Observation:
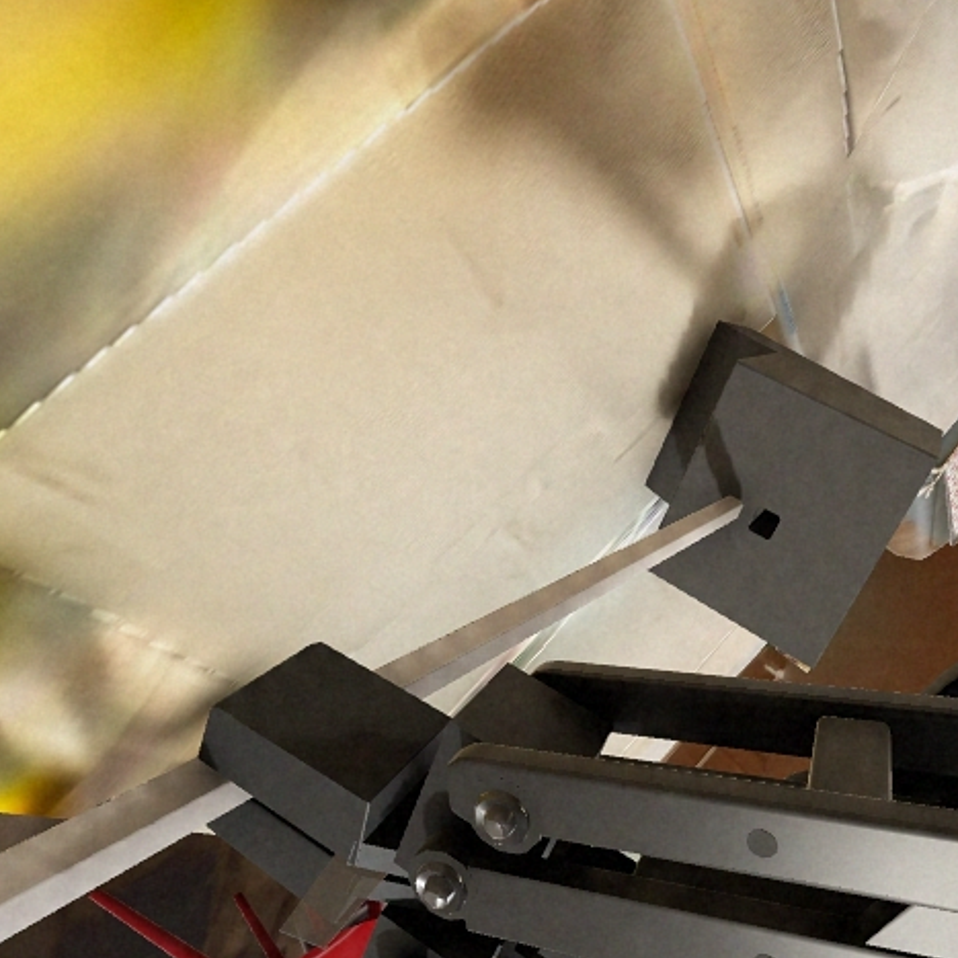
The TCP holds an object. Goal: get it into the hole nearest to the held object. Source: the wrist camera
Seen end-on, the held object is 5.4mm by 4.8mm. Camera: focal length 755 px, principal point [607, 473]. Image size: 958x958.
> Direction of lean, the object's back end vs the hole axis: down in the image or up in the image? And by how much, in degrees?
Up, 1°

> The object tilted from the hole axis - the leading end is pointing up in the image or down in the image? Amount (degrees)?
Down, 1°

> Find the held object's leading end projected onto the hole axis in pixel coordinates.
[761, 525]

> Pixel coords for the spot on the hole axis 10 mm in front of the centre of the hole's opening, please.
[755, 532]

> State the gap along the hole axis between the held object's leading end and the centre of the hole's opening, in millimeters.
3 mm

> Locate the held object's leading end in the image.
[732, 507]

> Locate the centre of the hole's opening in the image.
[763, 523]

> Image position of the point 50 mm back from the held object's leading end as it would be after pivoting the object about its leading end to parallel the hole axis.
[669, 558]

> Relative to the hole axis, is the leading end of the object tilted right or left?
Right

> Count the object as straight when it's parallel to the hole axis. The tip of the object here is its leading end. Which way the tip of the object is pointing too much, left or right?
It points too much to the right.

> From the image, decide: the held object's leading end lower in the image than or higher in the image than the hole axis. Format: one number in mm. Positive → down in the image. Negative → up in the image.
-4

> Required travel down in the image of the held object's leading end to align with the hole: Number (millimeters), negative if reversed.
4

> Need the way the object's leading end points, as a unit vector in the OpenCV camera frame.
[0.49, -0.15, 0.86]

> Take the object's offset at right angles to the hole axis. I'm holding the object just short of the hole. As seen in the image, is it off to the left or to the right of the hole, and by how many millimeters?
To the left, 8 mm

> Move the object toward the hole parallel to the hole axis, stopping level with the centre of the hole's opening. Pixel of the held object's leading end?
[735, 504]

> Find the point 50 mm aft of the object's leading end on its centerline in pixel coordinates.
[651, 549]

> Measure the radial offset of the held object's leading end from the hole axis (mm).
9 mm
